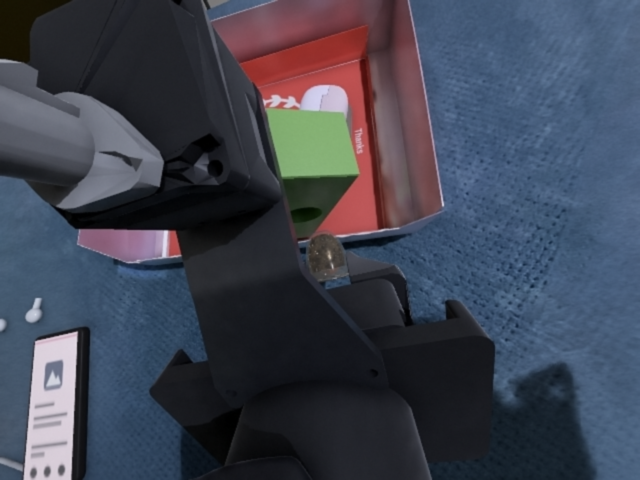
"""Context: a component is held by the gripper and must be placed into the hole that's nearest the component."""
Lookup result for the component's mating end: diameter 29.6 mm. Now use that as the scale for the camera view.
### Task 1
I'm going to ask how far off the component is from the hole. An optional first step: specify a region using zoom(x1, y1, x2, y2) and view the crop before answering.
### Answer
zoom(250, 160, 370, 280)
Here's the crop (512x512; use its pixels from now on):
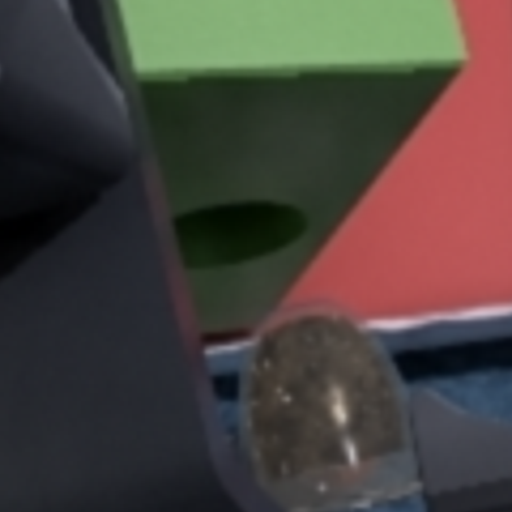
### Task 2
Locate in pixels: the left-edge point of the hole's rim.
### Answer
(136, 254)
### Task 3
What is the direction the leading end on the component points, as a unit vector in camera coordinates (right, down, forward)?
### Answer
[-0.22, -0.97, 0.12]
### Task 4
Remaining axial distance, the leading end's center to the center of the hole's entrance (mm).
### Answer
15.3 mm
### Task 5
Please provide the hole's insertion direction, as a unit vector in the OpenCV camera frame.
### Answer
[-0.19, -0.96, 0.22]
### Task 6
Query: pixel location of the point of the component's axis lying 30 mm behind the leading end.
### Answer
(338, 480)
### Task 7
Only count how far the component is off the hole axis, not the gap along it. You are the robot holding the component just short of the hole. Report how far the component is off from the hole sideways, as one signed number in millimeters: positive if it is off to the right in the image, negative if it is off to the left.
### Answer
+10.6 mm
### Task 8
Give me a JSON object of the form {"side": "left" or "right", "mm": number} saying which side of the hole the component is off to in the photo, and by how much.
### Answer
{"side": "right", "mm": 10.6}
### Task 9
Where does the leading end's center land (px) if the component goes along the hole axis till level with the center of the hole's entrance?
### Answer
(282, 226)
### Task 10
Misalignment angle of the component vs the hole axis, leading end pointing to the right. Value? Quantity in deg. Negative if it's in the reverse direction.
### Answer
-2
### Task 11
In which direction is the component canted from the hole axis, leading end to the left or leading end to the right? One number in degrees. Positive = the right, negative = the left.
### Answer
-2
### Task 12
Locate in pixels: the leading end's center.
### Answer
(299, 308)
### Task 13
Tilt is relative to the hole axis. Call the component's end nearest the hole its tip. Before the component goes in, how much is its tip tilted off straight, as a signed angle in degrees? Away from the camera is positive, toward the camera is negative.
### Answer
-6°
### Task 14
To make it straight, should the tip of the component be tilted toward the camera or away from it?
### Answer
The tip should be tilted 6° away from the camera.
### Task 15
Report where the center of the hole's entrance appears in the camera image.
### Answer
(223, 237)
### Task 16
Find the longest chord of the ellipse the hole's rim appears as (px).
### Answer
176 px
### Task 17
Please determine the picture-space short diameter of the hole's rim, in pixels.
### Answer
61 px
